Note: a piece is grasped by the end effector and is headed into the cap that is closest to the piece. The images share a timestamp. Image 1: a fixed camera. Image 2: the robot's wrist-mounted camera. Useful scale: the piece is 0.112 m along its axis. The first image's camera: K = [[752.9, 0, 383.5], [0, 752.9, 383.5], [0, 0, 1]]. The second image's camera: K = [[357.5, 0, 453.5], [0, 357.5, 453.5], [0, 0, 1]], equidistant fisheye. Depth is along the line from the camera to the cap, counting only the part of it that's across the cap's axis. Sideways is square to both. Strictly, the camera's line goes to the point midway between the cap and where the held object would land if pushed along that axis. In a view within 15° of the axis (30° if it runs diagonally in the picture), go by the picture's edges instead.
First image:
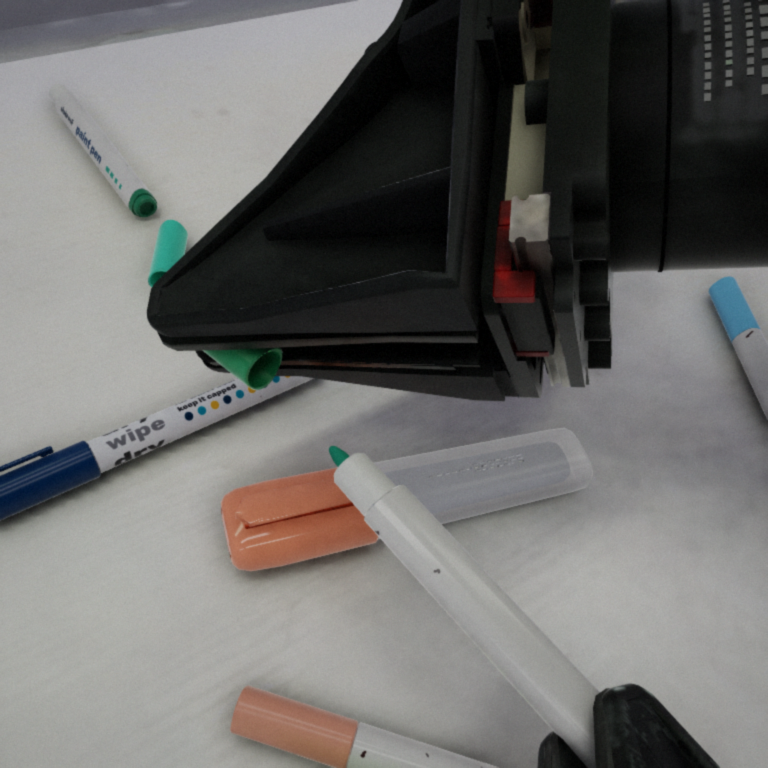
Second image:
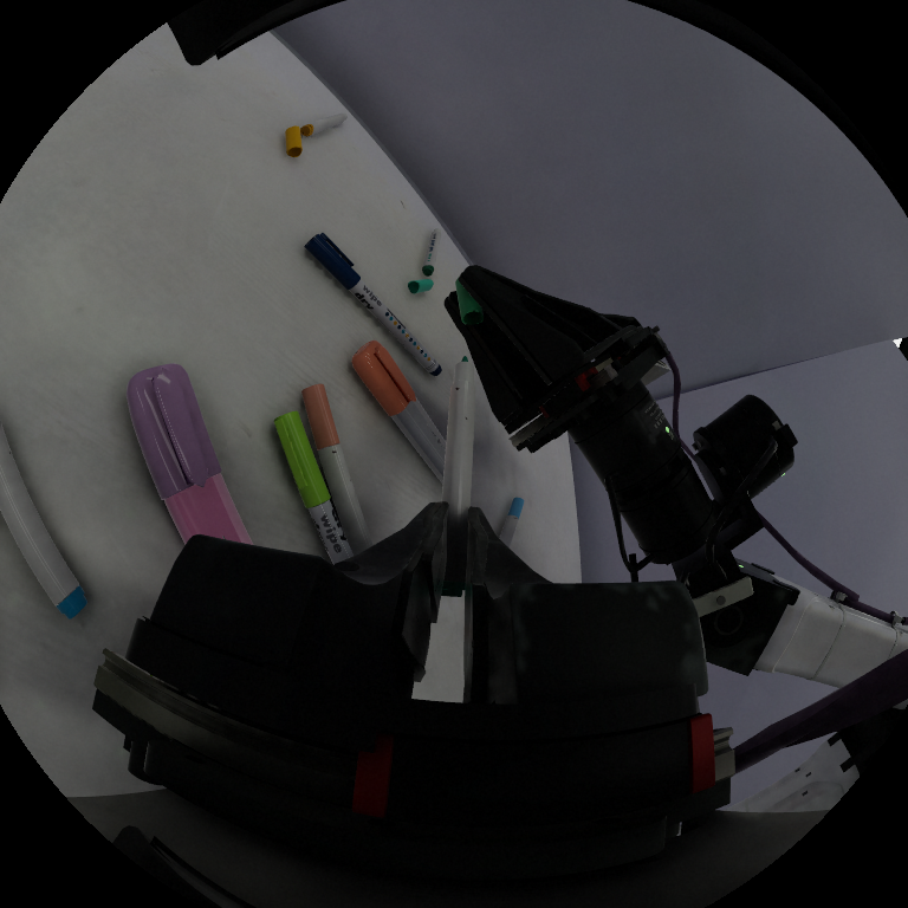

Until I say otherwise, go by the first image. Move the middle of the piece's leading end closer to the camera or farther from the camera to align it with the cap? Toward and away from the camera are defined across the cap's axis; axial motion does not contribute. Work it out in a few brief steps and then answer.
The first image: leading end at (330, 446), cap at (264, 369)
The second image: leading end at (465, 356), cap at (473, 318)
Let g be the gap along the axis, d the offset away from the first image's camera, and s the offset downward in the first image
s ≈ 4.7 mm
In the first image it looks 22.5 mm out along the axis: 0.84 g + 0.54 d - 0.01 s = 22.5
In the second image it looks -7.4 mm across the axis (right is positive): -0.61 d - 0.79 s = -7.4
Solving: g = 23.0 mm, d = 6.0 mm
=> Closer
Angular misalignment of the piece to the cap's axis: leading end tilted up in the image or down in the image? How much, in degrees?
9 deg up
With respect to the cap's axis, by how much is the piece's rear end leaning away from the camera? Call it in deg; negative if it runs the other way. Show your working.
If it were straight, the piece would be seen about 65° from end-on
It's seen about 70° from end-on
Its rear end leans 70 - 65 = 5° farther from the camera, so its leading end points closer to the camera
=> +5
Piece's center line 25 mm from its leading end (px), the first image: (403, 526)
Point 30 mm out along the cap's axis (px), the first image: (357, 440)
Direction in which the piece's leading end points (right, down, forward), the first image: [-0.66, -0.66, 0.35]
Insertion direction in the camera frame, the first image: [-0.74, -0.53, 0.41]
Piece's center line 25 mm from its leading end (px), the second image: (462, 399)
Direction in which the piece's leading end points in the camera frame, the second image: [0.06, -0.93, 0.37]
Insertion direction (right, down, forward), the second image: [-0.11, -0.92, 0.37]
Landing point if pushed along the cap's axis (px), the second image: (459, 322)
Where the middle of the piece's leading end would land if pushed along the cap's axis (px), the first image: (262, 393)
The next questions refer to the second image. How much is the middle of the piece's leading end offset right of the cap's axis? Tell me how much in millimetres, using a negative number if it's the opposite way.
-7.4
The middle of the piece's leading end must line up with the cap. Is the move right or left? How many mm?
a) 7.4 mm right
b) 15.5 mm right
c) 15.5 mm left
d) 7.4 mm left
a
